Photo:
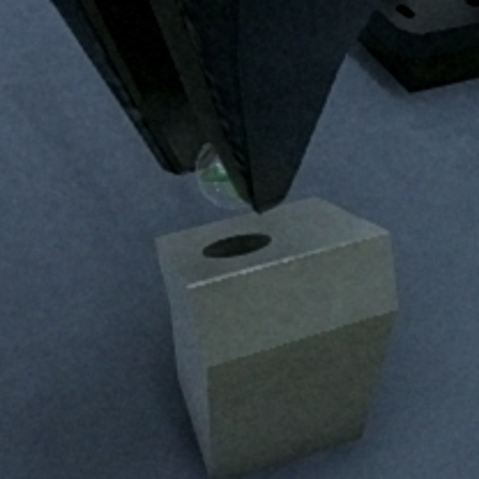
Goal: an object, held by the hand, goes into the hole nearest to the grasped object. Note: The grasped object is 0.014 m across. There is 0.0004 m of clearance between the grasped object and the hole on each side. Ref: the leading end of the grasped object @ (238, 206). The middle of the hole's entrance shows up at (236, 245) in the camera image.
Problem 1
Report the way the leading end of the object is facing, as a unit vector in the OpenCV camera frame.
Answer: [0.16, 0.88, 0.44]
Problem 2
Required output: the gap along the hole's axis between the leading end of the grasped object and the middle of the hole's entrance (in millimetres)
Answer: 9
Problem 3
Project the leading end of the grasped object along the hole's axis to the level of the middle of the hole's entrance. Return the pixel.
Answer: (246, 247)
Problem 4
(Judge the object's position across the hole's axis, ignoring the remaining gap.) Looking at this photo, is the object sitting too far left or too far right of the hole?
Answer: It's sitting too far right.
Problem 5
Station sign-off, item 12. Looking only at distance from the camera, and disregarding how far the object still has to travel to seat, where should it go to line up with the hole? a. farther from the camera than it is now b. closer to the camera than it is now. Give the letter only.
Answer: a
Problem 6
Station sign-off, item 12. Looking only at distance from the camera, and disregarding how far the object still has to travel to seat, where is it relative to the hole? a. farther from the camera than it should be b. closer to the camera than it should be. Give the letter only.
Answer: b
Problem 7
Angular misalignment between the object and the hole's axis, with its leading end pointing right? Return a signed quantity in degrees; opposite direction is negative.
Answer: 0
